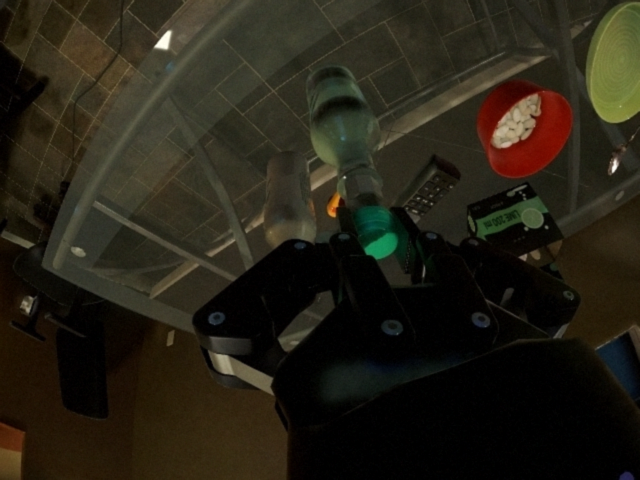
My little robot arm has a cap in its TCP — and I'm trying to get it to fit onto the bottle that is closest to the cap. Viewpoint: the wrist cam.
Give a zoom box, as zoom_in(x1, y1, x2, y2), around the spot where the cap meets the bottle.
zoom_in(330, 180, 430, 280)
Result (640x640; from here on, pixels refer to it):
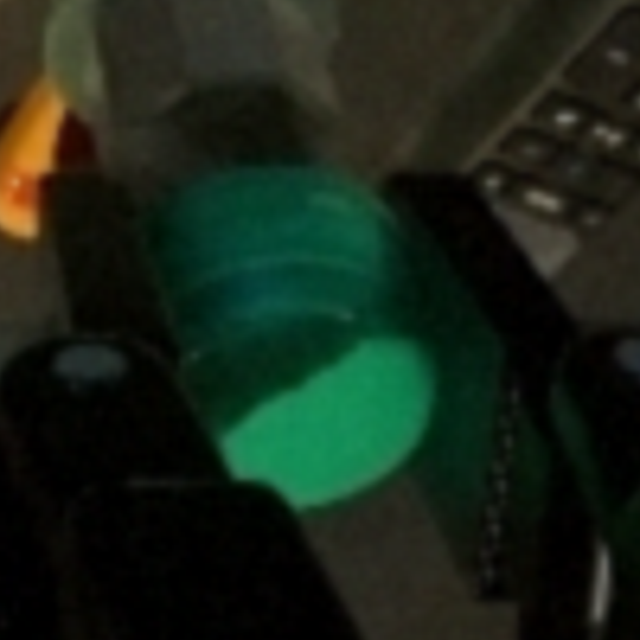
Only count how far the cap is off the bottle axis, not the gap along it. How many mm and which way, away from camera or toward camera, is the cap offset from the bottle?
9.9 mm away from the camera.
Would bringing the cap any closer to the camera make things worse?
No
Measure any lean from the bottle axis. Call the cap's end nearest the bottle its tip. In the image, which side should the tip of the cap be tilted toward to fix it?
Left
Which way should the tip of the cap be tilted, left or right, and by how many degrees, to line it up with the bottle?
Left, 2.6 degrees
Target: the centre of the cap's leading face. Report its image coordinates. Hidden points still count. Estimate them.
(258, 274)
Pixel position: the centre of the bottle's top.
(224, 157)
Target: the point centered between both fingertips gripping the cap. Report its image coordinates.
(248, 267)
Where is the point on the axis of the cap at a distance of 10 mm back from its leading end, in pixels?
(274, 361)
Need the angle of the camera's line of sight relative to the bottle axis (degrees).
47.3
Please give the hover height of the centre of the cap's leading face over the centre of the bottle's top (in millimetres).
5.0
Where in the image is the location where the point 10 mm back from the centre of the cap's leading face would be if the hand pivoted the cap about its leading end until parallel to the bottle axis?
(281, 365)
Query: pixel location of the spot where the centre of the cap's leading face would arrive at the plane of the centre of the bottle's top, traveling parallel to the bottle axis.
(247, 231)
